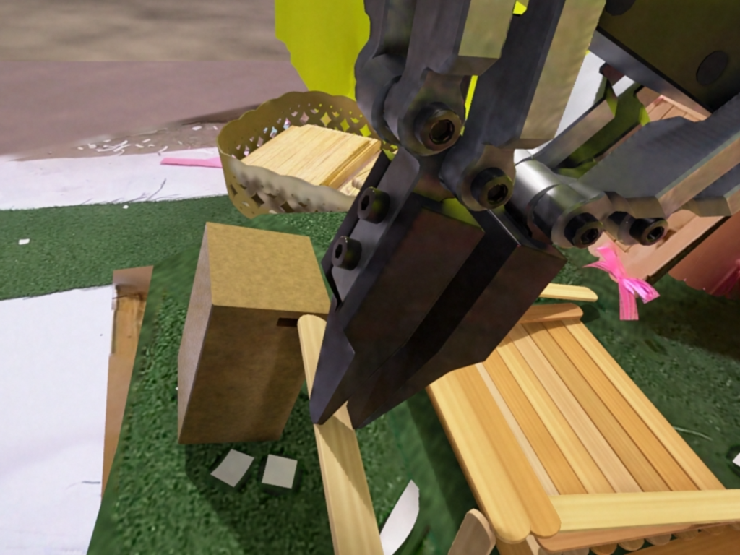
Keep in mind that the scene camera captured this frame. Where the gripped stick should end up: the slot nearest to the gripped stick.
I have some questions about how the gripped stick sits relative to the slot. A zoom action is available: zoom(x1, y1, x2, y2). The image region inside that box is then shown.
zoom(260, 290, 370, 400)
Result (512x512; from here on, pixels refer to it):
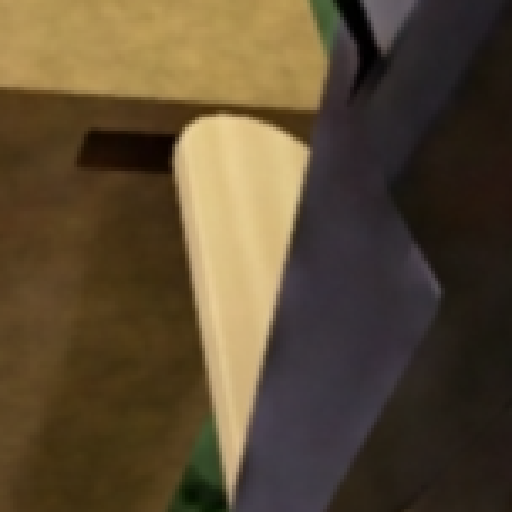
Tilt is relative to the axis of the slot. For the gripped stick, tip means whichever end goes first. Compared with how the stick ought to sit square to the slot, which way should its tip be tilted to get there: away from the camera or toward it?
Toward it
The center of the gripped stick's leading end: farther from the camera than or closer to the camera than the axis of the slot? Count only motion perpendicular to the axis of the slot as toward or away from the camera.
Closer
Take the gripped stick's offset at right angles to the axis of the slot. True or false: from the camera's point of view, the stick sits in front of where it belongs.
True
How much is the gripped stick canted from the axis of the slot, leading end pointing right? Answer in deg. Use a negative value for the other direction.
+3
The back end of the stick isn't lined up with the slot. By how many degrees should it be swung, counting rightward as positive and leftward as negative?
+3°
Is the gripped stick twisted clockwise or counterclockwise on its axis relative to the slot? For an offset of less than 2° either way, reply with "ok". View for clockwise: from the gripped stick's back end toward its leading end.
Clockwise
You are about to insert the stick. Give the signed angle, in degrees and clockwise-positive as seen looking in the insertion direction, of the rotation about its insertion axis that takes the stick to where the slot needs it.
-9°
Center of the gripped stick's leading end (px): x=243, y=127
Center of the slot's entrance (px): x=168, y=153
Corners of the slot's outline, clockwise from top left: x=87, y=128, x=262, y=140, x=246, y=178, x=73, y=167
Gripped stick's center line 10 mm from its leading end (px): x=266, y=242
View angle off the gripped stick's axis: 43°
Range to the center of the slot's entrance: 14.5 cm
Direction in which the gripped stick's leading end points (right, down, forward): [-0.22, -0.61, 0.76]
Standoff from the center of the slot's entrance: 2 mm
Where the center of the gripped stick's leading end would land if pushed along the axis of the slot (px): x=237, y=105
